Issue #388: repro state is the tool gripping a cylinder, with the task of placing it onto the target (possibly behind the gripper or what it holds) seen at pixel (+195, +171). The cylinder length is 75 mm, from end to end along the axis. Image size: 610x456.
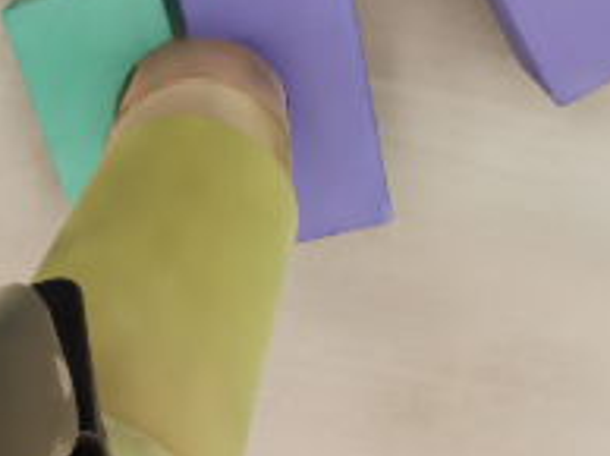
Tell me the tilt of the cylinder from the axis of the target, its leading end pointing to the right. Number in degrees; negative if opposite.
+8
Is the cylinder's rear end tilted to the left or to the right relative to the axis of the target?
Left
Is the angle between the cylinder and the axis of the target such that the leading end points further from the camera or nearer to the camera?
Nearer
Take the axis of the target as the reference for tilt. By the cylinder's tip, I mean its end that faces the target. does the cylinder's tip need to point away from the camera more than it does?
yes
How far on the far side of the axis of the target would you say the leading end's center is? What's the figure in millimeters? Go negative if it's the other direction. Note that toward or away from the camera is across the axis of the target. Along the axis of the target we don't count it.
-2.1
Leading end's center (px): [193, 208]
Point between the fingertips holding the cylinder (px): [45, 407]
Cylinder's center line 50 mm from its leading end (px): [120, 388]
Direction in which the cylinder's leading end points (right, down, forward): [0.27, -0.58, 0.77]
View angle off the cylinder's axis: 34°
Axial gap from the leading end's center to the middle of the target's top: 24.7 mm
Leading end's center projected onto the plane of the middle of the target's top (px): [200, 162]
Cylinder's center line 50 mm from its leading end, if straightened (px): [173, 344]
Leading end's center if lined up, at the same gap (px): [187, 218]
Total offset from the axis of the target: 2.2 mm
